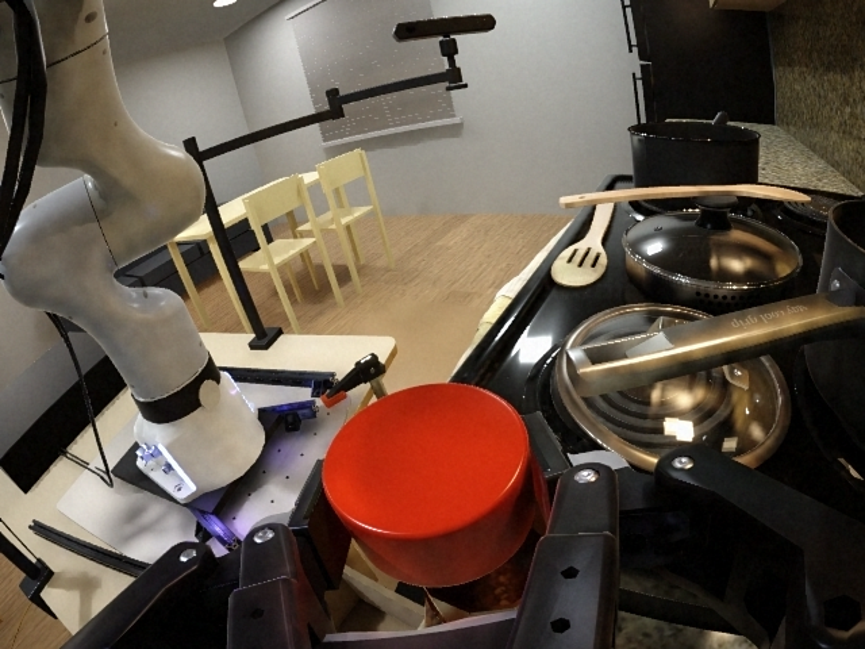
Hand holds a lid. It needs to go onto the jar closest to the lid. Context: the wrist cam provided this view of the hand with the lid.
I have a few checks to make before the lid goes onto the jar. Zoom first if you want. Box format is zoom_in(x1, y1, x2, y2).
zoom_in(300, 239, 710, 649)
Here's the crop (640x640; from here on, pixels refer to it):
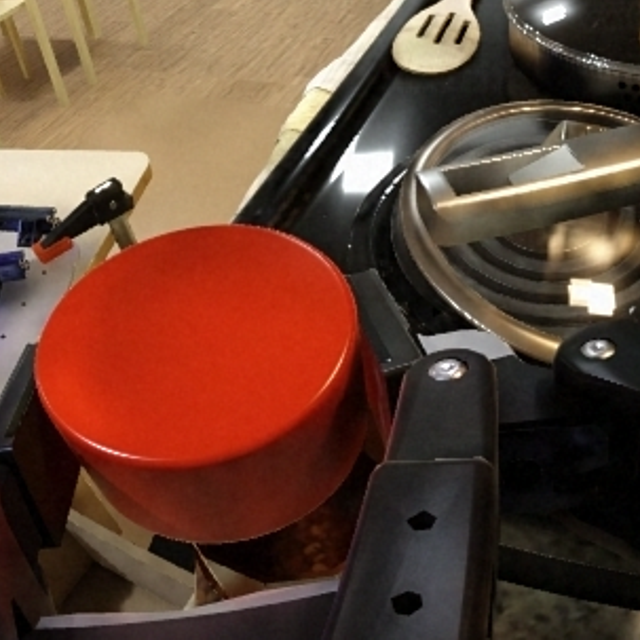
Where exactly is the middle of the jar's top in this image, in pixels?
(292, 471)
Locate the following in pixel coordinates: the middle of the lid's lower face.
(223, 421)
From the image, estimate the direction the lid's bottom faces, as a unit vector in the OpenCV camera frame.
[0.22, 0.83, 0.51]
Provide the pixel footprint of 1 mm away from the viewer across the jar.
4.2
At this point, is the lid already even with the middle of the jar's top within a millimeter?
No
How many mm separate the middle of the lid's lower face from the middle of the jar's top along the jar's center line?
12 mm
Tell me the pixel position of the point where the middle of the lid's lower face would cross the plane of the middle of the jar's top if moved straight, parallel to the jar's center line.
(235, 453)
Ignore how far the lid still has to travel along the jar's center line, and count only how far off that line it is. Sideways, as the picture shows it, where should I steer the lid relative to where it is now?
Further right
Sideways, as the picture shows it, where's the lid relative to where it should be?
Too far left
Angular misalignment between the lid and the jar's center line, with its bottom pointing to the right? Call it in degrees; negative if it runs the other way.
1
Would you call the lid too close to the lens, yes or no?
No
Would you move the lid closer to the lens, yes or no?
Yes
